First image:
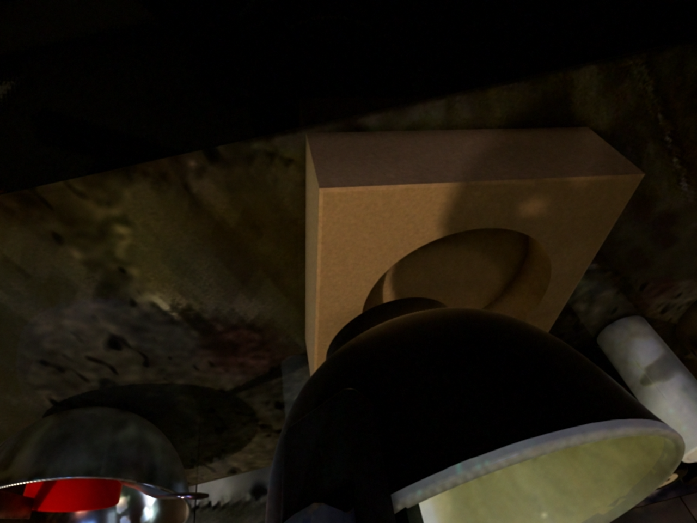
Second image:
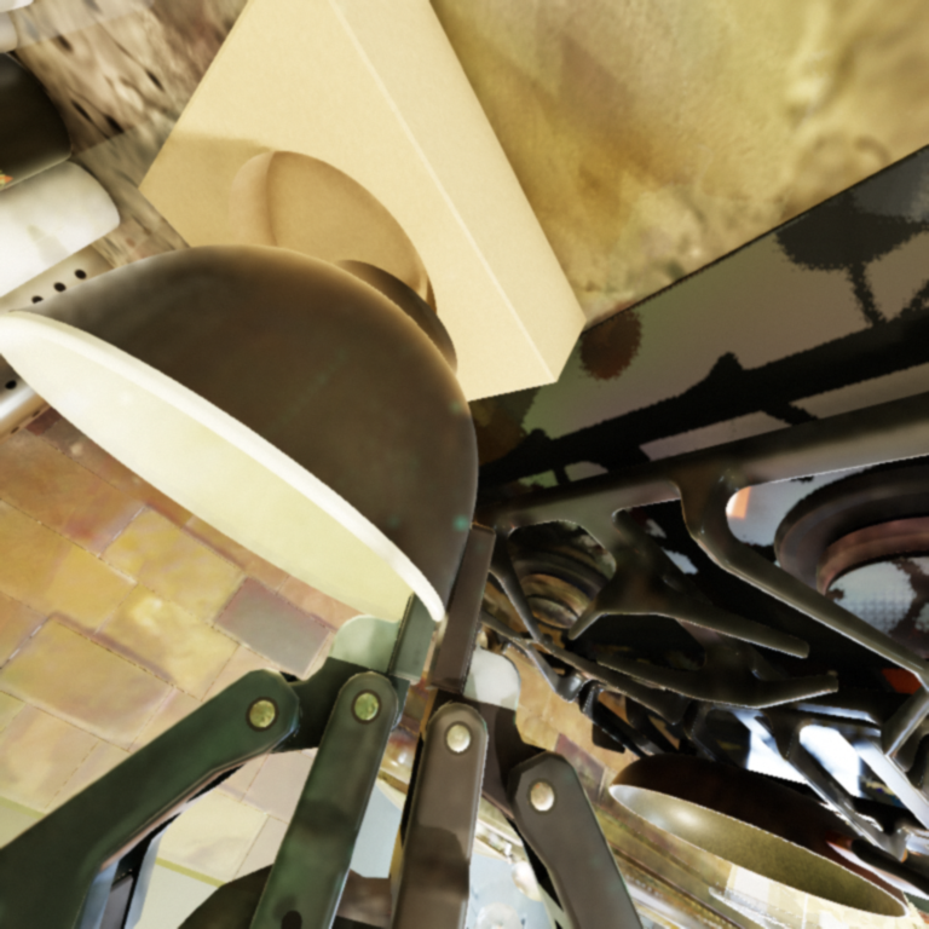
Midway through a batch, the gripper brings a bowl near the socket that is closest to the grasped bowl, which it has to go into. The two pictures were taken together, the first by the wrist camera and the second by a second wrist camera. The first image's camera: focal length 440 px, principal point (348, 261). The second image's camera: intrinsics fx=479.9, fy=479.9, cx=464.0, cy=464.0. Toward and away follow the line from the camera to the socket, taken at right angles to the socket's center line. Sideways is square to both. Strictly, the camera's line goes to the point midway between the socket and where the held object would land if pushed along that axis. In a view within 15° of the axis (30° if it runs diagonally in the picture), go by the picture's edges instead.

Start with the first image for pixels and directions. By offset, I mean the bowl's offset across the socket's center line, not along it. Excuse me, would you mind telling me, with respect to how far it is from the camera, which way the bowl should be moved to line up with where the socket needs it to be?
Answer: Farther from the camera
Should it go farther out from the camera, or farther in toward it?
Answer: Farther out from the camera, 31.2 mm.
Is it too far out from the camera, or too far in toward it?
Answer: Too far in toward the camera, 31.2 mm.
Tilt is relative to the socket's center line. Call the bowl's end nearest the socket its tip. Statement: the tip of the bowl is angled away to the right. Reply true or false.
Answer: false
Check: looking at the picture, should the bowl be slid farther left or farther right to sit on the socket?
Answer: Farther right
